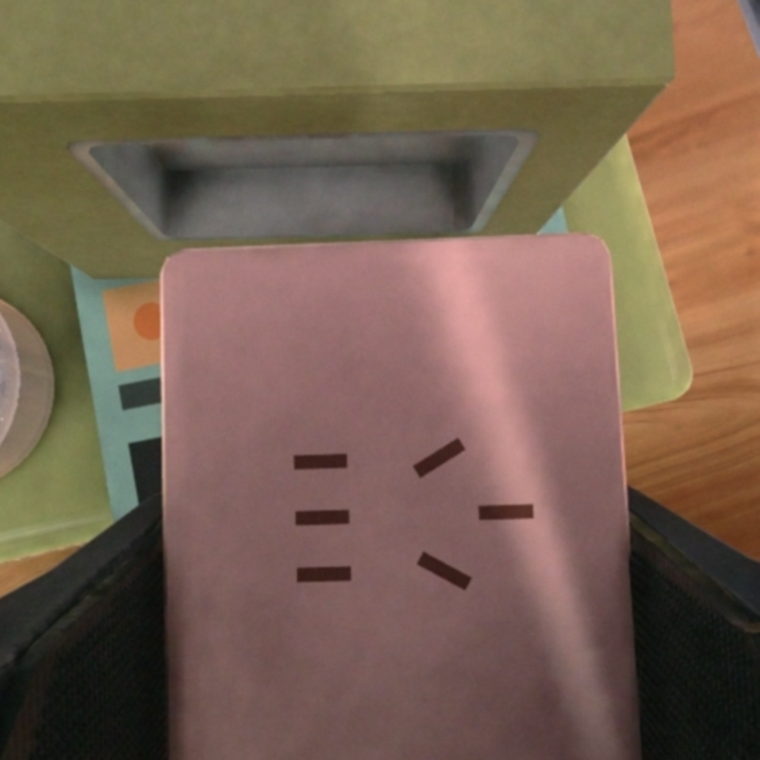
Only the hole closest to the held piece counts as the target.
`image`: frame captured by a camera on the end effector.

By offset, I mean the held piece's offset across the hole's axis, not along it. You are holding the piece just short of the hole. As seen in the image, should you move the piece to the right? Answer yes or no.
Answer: No
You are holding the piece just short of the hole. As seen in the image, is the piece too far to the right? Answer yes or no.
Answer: Yes
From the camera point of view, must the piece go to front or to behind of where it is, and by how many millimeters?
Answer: To behind, 15.1 mm
